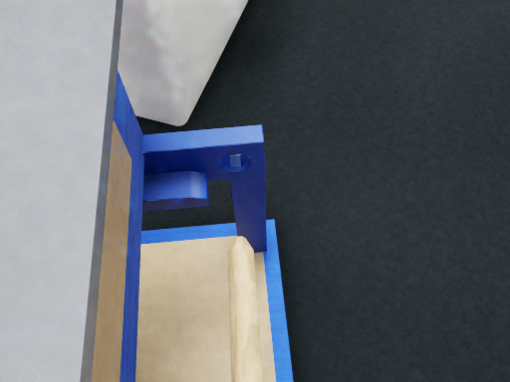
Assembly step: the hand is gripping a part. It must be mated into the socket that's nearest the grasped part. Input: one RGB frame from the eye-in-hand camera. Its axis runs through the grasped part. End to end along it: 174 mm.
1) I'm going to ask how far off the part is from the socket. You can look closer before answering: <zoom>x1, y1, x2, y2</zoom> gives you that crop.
<zoom>60, 80, 330, 350</zoom>
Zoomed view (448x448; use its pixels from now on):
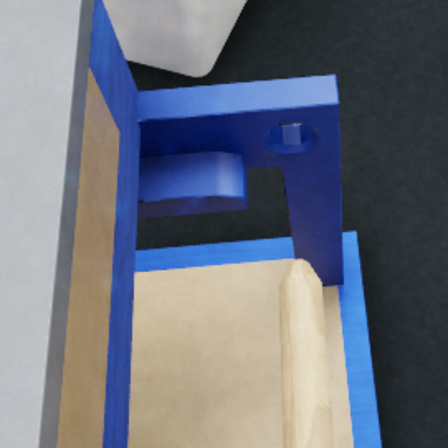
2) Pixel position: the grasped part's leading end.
(299, 264)
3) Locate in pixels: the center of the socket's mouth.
(291, 137)
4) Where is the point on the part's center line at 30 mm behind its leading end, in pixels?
(306, 404)
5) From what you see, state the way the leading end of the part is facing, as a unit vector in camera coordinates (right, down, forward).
[-0.06, -0.71, 0.70]
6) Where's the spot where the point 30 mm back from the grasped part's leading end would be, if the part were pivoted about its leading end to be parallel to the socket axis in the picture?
(311, 421)
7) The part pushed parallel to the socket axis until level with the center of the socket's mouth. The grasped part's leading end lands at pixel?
(288, 122)
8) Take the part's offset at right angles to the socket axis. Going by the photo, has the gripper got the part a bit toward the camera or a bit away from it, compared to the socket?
A bit toward the camera, 6.2 mm.
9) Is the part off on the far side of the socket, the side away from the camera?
No
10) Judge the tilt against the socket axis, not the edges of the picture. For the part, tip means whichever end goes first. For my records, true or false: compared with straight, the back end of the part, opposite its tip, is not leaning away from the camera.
True
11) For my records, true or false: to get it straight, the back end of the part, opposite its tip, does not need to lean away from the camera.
False
